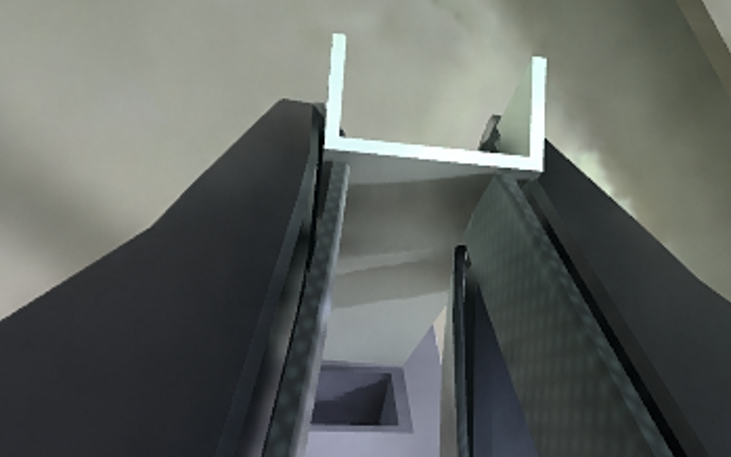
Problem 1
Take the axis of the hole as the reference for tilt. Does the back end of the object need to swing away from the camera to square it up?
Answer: Yes

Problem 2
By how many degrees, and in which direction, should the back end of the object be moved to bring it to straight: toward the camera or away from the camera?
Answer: 33°, away from the camera

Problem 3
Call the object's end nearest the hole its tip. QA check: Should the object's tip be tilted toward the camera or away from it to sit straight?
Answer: The tip should be tilted 33° toward the camera.

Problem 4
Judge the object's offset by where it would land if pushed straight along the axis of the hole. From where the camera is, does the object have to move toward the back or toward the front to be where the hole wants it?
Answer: front

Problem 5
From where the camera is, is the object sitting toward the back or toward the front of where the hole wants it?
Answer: back

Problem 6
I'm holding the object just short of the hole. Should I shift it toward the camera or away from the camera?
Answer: I should shift it toward the camera.

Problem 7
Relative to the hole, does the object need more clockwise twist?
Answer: No.

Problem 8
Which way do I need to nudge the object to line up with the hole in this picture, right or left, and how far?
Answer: Left, 0.8 mm
